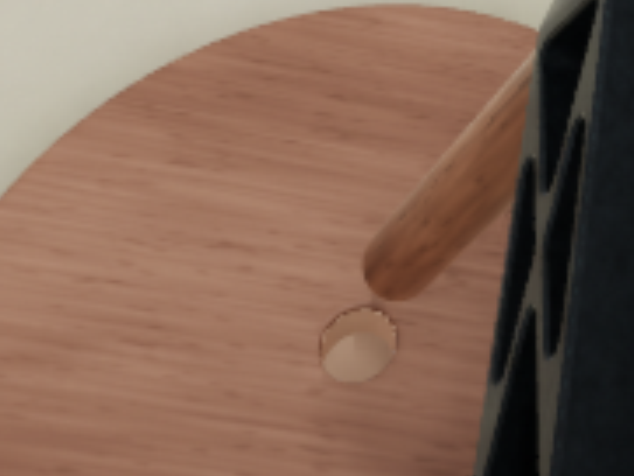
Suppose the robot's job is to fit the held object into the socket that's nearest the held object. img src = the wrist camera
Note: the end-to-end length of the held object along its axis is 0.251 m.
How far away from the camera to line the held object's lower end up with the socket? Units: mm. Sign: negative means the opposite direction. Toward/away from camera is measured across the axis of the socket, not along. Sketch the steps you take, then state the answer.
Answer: Leading end at (398, 263), socket at (358, 343)
Gap along the axis ≈ 33.1 mm
Pushed straight in, it lands at (395, 355)
Its miss has a component of 18.0 px closer to the camera
Scale that way ≈ 5.81 px/mm
Offset = 18.0 / 5.81 = 3.1 mm
So: 3.1
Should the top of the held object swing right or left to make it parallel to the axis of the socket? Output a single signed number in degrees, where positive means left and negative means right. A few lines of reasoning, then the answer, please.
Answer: Leading end at (398, 263)
50 mm back along its center line: (501, 155)
If it were straight, that would be at (405, 86)
The difference has a component of 95.9 px right
At about 7.47 px/mm, that's 95.9 / 7.47 = 12.8 mm
Its top leans asin(12.8 / 50) = 15° that way, so its leading end points left
So: 15
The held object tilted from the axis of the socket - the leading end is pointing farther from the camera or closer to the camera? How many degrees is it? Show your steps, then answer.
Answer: Leading end at (398, 263)
50 mm back along its center line: (501, 155)
If it were straight, that would be at (405, 86)
The difference has a component of 66.5 px closer to the camera
At about 6.48 px/mm, that's 66.5 / 6.48 = 10.3 mm
Its top leans asin(10.3 / 50) = 12° that way, so its leading end points farther from the camera
So: 12° farther
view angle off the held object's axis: 21°
